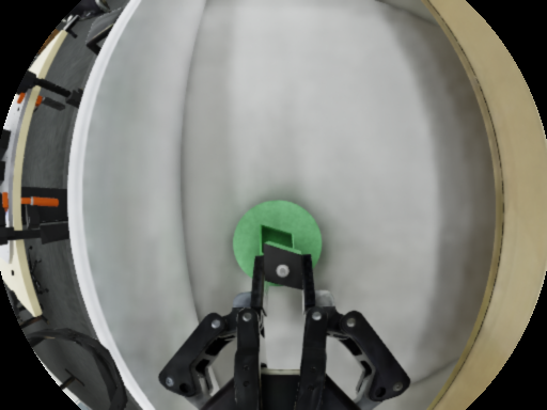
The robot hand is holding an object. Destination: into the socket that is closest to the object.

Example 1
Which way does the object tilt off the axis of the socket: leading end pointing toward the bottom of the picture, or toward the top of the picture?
down
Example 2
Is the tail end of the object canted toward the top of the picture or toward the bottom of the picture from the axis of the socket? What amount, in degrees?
up, 8 degrees
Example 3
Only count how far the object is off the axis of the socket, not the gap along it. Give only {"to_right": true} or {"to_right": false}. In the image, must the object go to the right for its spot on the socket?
{"to_right": false}
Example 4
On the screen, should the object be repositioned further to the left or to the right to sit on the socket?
It should be repositioned further to the left.
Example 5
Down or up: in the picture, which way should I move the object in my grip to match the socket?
up
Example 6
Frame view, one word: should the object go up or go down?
up
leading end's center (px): [285, 261]
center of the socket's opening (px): [277, 245]
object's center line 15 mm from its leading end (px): [284, 264]
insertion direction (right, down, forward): [0.03, -0.01, 1.00]
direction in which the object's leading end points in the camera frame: [0.10, 0.12, 0.99]
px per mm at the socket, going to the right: 1.3
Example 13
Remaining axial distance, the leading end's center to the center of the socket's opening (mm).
Unclear when looking along the axis: about 1 to 18 mm. A side view would settle it.
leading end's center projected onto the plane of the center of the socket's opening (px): [284, 257]
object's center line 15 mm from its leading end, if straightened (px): [285, 267]
